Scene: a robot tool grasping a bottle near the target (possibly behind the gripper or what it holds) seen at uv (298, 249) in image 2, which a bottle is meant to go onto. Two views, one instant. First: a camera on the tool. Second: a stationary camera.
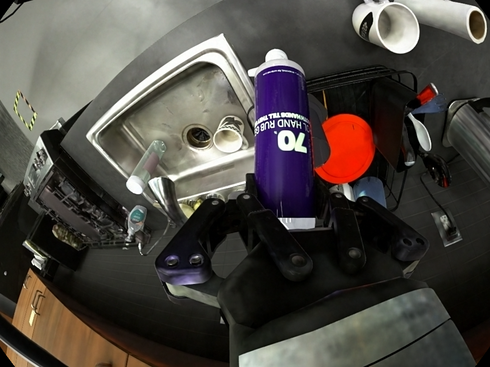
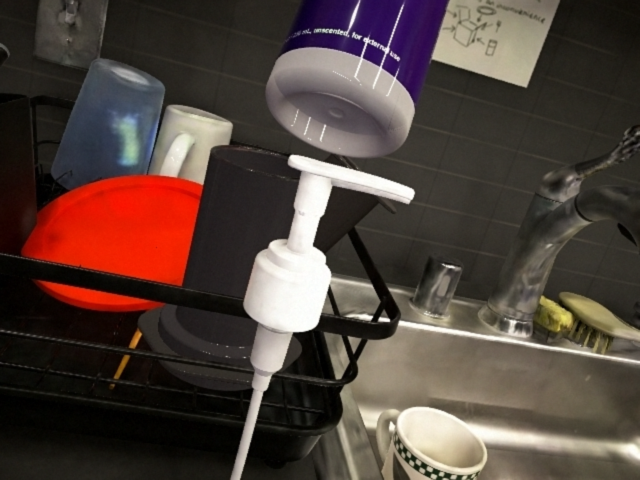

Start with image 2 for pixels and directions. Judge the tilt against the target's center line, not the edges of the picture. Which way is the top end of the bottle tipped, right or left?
It's tipped right.

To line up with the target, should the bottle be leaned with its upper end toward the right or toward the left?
Its upper end should be leaned toward the left.

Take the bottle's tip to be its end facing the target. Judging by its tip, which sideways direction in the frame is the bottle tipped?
Left

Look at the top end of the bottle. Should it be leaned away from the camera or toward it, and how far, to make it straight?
Toward the camera, 33 degrees

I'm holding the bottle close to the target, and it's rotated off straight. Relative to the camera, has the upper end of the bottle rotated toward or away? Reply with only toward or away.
away
